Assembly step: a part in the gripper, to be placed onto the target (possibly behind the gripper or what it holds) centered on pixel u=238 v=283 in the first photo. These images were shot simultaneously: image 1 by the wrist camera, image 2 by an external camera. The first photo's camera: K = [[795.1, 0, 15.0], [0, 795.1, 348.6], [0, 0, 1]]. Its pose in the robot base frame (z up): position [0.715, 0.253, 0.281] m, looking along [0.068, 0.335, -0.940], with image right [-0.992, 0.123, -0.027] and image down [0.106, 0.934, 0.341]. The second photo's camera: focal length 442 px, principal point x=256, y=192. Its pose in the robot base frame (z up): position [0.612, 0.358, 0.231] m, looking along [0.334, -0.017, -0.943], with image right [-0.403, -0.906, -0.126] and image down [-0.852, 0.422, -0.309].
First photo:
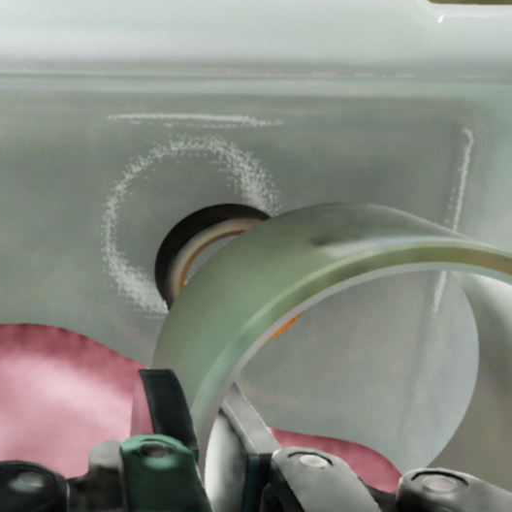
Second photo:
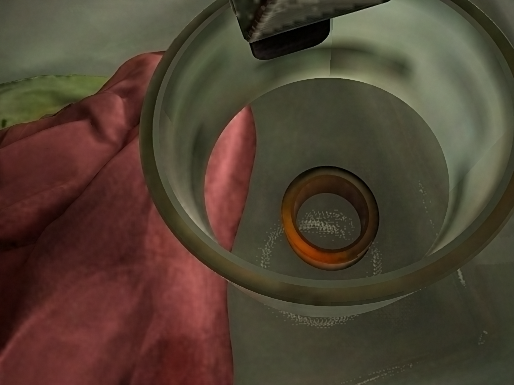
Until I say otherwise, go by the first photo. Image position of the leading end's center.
x=321, y=379
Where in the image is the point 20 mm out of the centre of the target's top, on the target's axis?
x=254, y=301
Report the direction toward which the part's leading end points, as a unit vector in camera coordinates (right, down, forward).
[0.03, -0.33, 0.94]
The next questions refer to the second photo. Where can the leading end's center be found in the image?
x=322, y=179
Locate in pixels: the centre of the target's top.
x=330, y=212
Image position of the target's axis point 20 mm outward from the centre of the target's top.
x=331, y=199
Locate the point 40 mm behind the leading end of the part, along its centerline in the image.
x=327, y=121
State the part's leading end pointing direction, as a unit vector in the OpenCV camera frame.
[0.12, 0.32, 0.94]
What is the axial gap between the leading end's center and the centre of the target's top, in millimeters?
65.5 mm
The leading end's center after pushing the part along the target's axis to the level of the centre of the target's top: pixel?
x=320, y=227
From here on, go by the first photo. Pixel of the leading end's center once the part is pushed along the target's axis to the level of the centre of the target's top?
x=254, y=302
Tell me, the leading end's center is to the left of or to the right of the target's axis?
Right
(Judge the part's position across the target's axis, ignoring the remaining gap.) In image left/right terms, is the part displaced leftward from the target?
No
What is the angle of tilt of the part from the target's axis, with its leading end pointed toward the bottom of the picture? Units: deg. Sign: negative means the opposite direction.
0.7
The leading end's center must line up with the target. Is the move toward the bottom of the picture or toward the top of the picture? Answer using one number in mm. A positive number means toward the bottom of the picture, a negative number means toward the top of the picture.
-6.4
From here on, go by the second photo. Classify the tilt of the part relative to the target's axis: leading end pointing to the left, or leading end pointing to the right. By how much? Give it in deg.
Left, 0.6 degrees
